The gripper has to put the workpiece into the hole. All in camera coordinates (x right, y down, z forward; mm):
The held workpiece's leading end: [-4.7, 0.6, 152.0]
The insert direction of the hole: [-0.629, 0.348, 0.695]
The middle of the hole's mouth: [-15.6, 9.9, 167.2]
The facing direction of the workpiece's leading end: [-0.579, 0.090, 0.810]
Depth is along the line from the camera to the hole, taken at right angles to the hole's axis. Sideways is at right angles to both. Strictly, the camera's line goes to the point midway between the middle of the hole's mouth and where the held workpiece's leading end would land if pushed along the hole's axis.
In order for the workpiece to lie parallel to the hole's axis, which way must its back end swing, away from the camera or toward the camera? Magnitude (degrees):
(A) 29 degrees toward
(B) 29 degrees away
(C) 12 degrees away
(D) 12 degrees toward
C
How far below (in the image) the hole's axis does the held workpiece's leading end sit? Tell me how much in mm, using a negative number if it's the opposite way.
-2.9
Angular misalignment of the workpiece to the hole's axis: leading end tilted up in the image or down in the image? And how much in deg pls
Up, 12 degrees
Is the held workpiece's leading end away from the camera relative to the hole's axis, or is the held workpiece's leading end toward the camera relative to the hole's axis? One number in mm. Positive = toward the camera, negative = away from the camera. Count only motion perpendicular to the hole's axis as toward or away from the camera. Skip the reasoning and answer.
1.1
